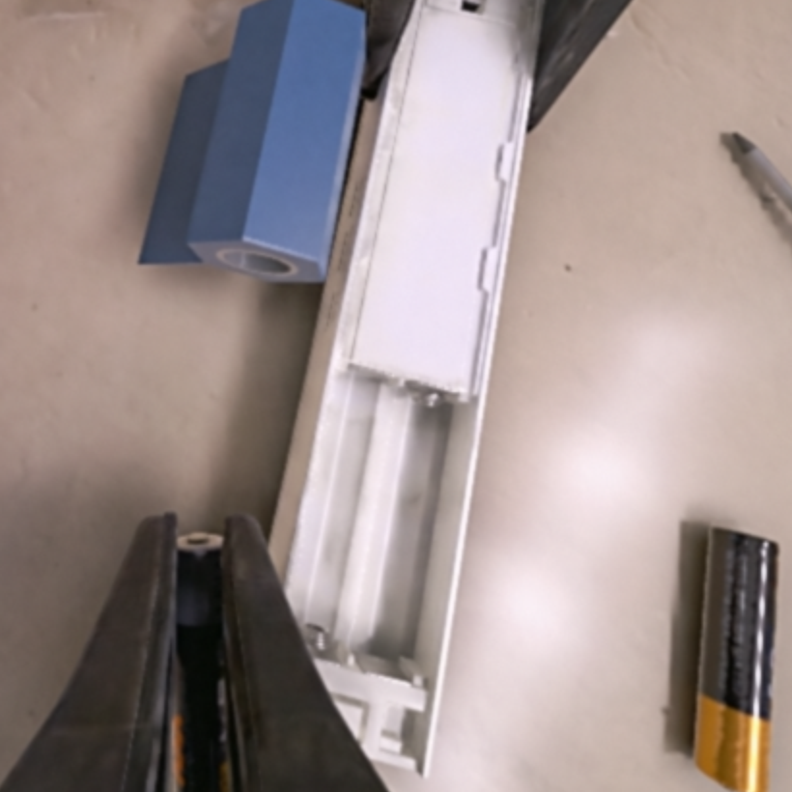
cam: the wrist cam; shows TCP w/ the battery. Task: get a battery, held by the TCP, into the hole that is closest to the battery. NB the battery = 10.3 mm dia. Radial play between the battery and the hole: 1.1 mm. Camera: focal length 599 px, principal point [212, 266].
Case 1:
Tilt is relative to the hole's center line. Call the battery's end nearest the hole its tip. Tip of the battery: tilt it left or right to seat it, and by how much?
Right by 14.8°
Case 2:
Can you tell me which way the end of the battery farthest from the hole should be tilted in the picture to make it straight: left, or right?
Left
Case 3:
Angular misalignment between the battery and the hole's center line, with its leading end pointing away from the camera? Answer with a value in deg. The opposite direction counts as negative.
-2.0
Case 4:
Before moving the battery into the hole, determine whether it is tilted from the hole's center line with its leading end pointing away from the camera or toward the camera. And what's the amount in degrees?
2.0° toward
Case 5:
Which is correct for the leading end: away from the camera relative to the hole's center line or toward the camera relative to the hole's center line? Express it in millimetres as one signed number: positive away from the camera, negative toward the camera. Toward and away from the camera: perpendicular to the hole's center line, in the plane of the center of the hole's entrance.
+4.9
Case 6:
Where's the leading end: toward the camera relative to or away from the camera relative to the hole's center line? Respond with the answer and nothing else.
Away
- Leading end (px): [198, 535]
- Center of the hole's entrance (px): [256, 263]
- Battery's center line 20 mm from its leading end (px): [202, 666]
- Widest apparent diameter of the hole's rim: 70 px
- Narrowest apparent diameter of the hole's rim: 17 px
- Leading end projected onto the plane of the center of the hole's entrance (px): [253, 268]
